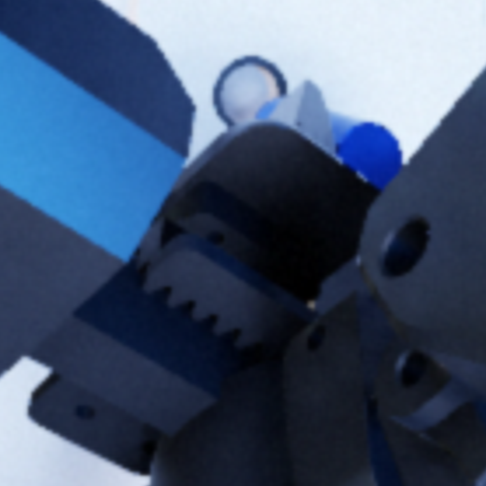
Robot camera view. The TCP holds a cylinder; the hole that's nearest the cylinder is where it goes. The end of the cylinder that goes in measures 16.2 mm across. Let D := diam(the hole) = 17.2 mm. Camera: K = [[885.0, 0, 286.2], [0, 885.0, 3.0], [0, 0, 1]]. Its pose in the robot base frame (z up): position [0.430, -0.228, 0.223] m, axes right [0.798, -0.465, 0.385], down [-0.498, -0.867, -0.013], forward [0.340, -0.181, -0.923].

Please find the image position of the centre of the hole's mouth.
[250, 95]

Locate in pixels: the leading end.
[280, 128]

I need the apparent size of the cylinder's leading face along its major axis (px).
63

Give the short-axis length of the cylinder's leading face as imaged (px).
57

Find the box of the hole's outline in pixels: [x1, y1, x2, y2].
[221, 64, 279, 125]

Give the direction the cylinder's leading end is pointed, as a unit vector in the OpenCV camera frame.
[-0.37, 0.00, 0.93]

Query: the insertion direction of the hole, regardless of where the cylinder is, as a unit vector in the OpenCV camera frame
[-0.38, 0.01, 0.92]

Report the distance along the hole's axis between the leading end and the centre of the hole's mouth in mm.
Unclear from this far: about 14 to 40 mm. A closer look would help.

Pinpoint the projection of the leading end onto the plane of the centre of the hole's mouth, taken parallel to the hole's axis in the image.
[254, 120]

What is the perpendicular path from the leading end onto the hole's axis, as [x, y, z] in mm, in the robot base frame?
[2.6, 6.5, 0.0]

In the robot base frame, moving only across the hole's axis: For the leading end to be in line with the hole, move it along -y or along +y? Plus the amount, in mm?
6.5 mm +y

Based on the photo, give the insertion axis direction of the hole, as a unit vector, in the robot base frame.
[0.00, 0.00, -1.00]

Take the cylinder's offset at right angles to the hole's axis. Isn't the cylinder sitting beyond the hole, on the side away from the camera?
Yes

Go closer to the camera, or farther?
Closer.
